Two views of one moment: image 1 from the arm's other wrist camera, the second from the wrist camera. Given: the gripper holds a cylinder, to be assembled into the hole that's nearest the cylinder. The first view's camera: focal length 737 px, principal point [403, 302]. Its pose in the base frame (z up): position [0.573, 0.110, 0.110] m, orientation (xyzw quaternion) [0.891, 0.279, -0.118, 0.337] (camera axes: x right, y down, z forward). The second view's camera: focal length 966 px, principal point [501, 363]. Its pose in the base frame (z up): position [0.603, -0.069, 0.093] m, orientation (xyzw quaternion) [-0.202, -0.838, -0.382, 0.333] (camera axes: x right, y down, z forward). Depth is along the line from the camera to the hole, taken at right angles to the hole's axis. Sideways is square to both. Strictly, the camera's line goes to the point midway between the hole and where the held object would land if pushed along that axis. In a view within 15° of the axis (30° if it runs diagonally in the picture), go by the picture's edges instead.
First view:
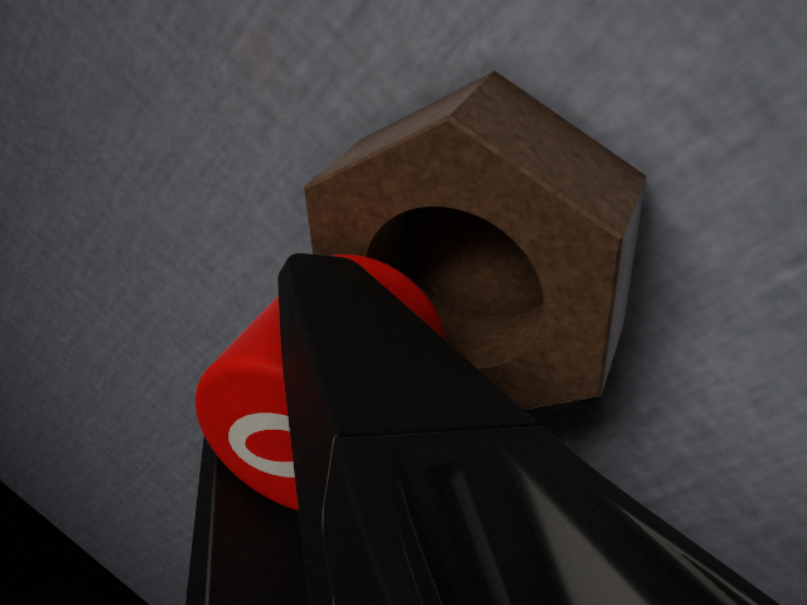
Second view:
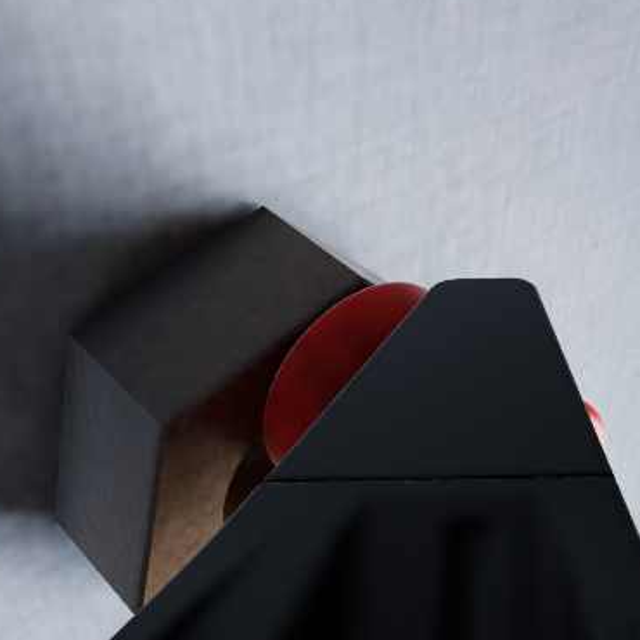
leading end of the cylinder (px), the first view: [369, 325]
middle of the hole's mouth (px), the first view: [450, 292]
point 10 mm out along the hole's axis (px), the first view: [426, 328]
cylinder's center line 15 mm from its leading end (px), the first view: [326, 381]
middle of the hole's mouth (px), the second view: [320, 468]
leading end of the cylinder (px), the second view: [355, 379]
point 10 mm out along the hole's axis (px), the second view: [368, 512]
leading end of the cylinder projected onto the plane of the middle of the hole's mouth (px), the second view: [342, 369]
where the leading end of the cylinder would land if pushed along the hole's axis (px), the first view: [375, 317]

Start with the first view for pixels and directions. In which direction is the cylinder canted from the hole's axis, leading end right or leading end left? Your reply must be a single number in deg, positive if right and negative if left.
-1

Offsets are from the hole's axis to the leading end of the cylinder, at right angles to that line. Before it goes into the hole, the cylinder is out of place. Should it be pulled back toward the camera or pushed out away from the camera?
Pulled back

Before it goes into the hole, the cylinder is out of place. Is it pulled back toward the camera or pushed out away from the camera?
Pushed out
